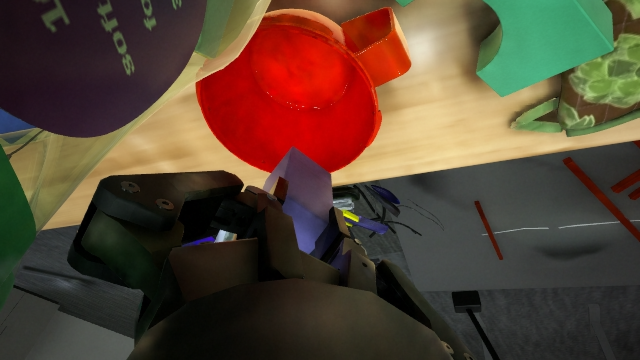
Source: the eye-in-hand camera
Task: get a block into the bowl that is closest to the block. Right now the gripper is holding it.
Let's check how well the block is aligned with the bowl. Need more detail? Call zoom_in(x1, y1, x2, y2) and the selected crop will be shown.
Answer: zoom_in(120, 0, 470, 350)
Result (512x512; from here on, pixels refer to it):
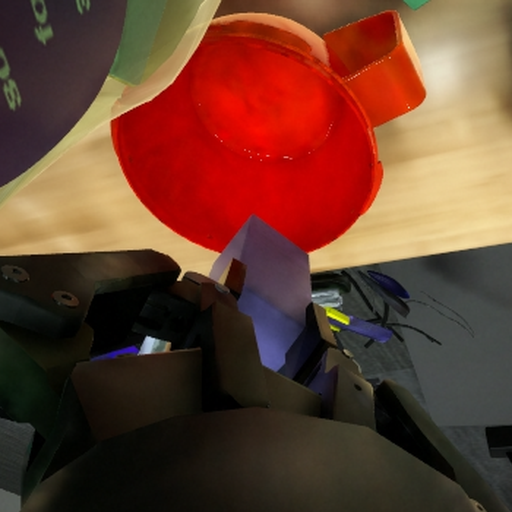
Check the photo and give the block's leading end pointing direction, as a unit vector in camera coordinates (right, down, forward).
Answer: [0.02, -0.42, 0.91]
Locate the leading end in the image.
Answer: (261, 258)
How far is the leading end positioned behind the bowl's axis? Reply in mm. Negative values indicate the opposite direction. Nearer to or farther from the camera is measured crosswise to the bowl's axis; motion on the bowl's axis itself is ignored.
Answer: 28
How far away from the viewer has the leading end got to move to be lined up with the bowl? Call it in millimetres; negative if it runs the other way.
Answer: -28
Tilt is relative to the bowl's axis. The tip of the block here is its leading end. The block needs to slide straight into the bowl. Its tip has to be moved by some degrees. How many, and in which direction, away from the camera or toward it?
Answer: 24 degrees, toward the camera.
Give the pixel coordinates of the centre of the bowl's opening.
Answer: (244, 172)
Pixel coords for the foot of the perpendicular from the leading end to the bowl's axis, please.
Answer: (232, 212)
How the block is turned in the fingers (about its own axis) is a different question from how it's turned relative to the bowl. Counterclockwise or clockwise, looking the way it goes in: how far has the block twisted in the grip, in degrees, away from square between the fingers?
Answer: clockwise, 7 degrees
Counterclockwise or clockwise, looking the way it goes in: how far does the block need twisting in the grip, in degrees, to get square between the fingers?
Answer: counterclockwise, 7 degrees
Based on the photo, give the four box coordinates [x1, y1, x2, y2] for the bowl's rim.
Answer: [117, 44, 372, 258]
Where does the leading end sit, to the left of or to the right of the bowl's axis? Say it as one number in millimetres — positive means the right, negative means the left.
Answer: 20
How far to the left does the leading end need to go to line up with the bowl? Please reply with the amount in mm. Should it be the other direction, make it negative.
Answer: 20
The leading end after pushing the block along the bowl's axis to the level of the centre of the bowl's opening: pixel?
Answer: (269, 218)
